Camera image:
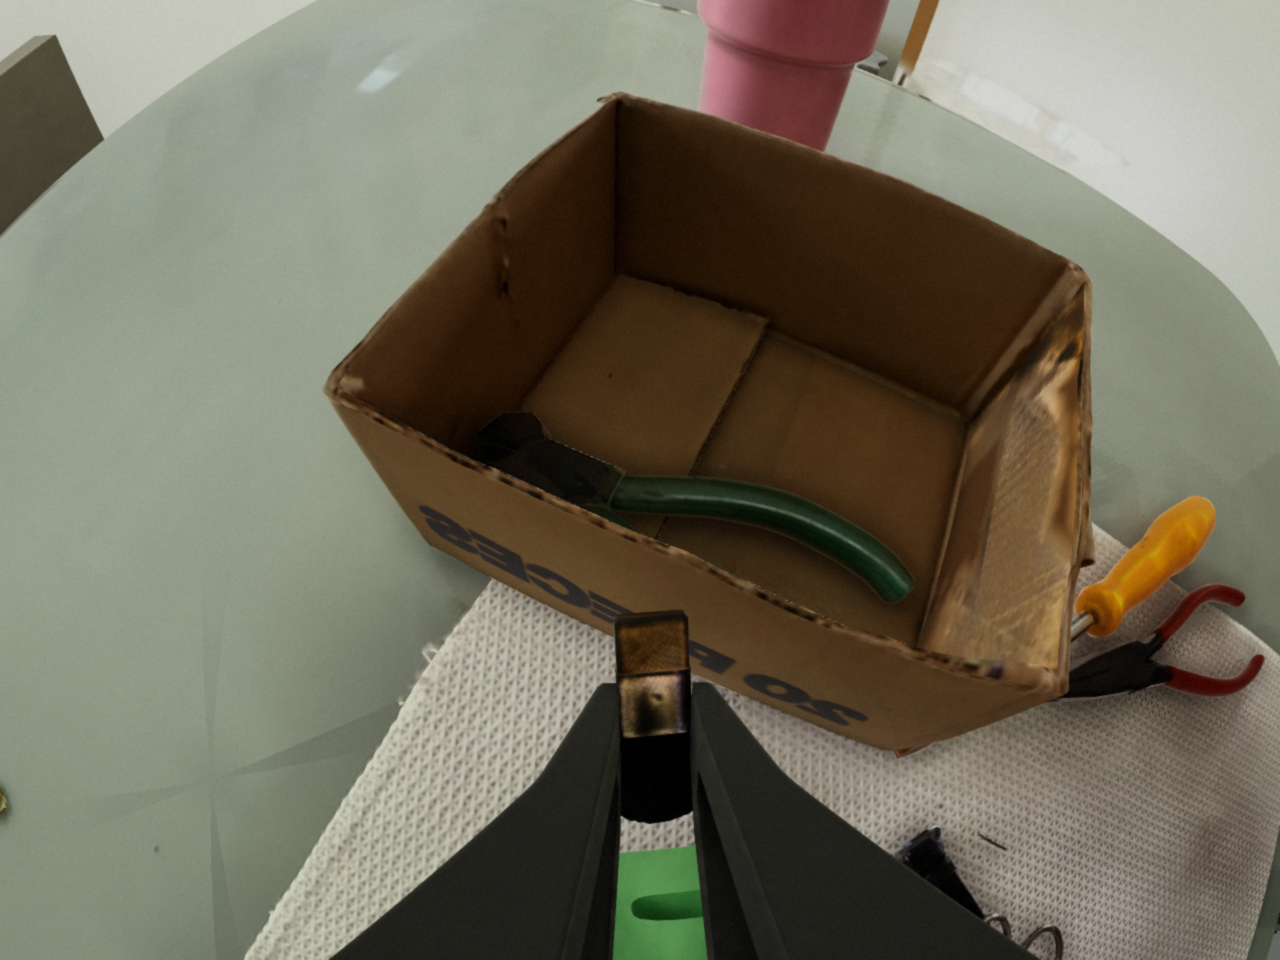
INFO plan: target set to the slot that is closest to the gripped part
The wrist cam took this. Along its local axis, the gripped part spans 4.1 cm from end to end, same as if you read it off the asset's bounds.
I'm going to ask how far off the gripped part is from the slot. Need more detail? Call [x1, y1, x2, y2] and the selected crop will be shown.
[450, 510, 900, 960]
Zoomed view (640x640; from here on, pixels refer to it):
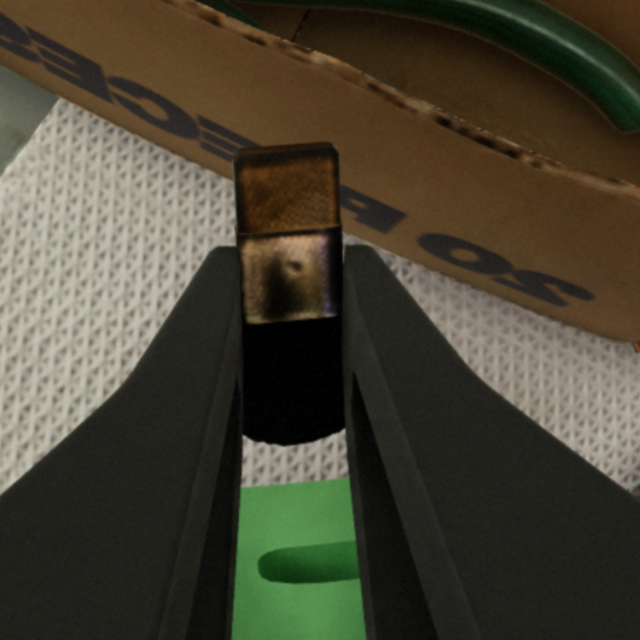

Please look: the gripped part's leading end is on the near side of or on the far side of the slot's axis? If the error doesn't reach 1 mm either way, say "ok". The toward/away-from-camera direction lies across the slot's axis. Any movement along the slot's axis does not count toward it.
near side

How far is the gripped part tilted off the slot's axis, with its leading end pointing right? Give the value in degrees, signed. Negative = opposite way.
1

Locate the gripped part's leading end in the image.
(297, 437)

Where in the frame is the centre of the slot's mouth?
(336, 561)

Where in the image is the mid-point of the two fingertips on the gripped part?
(291, 284)

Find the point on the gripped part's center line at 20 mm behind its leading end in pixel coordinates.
(292, 308)

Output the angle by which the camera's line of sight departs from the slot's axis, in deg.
44

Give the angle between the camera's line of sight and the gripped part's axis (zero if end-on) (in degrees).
52

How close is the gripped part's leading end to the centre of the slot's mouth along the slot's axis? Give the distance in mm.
25.8 mm

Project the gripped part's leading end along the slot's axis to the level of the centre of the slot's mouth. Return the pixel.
(297, 570)
